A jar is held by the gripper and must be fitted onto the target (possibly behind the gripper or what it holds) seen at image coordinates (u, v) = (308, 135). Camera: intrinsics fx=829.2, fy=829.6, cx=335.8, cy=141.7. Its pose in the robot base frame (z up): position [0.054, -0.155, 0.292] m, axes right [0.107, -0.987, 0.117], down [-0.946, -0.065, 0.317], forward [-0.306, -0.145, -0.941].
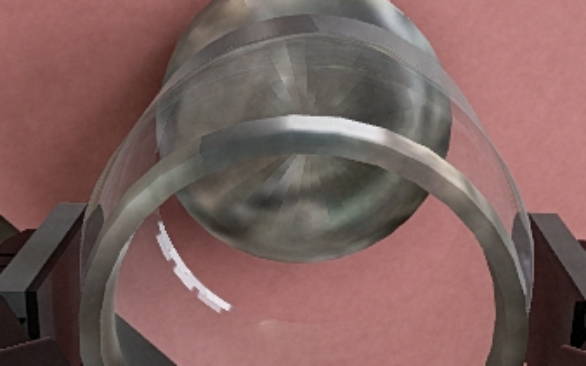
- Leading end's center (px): [312, 186]
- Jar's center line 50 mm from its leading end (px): [306, 300]
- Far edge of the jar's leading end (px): [348, 326]
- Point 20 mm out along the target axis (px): [316, 165]
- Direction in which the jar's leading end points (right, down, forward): [-0.01, -0.32, 0.95]
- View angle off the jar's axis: 21 degrees
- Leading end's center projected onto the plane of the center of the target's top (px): [307, 165]
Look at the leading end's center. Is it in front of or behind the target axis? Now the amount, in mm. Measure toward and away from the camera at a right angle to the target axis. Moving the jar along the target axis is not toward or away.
Behind, 6.9 mm
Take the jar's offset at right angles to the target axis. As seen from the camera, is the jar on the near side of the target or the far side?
far
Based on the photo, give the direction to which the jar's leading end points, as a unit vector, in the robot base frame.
[0.01, -0.11, -0.99]
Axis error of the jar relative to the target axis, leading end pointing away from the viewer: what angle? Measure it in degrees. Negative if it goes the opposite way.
2
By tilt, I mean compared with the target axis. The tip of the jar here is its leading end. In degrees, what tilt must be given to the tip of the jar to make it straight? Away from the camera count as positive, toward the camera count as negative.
-2°
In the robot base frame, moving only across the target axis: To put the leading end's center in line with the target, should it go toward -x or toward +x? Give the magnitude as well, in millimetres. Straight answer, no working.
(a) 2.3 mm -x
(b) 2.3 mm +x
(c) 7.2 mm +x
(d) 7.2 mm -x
c
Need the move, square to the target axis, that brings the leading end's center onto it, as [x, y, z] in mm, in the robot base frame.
[7.2, 0.5, 0.0]
